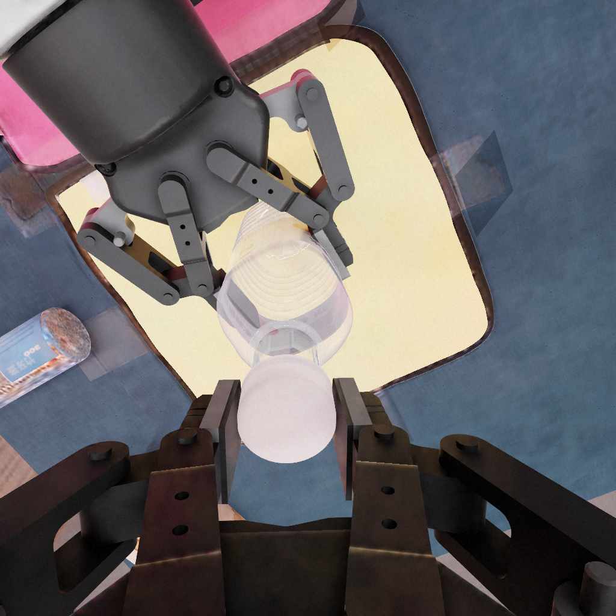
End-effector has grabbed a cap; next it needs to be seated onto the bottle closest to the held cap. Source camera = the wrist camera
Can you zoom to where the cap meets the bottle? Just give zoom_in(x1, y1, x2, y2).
zoom_in(180, 300, 350, 470)
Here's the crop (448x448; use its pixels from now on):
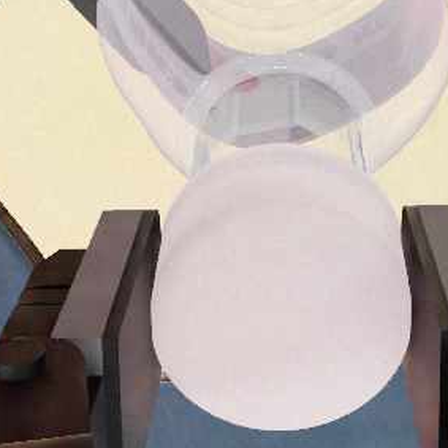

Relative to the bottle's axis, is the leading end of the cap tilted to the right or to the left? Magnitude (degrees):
0°

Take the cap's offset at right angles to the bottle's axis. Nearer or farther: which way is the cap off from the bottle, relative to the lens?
Nearer

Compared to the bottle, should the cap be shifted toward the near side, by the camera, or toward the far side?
Toward the far side, 1.5 mm.

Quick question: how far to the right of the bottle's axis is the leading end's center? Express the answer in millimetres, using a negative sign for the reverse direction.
-0.1

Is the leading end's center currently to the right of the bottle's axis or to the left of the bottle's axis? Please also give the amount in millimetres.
Left, 0.1 mm

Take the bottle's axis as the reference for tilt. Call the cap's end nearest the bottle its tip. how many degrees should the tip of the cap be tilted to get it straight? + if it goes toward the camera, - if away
+3°

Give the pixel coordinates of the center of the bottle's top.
(282, 196)

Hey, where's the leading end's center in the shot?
(281, 251)

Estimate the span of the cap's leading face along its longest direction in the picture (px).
242 px

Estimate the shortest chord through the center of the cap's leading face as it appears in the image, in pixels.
210 px

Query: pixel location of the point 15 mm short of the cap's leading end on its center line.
(281, 317)

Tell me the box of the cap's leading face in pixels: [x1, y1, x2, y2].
[160, 143, 401, 352]

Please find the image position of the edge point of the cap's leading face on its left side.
(159, 253)

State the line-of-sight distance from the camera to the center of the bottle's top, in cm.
18.0 cm

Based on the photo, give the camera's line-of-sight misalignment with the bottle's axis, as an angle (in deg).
32°

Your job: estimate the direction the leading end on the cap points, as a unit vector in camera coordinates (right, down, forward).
[-0.04, -0.36, 0.93]

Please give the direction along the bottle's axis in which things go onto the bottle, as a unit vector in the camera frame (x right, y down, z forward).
[-0.05, -0.40, 0.92]

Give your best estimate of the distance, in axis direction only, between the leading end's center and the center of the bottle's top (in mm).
16.3 mm

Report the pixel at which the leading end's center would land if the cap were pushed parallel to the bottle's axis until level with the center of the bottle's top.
(281, 186)
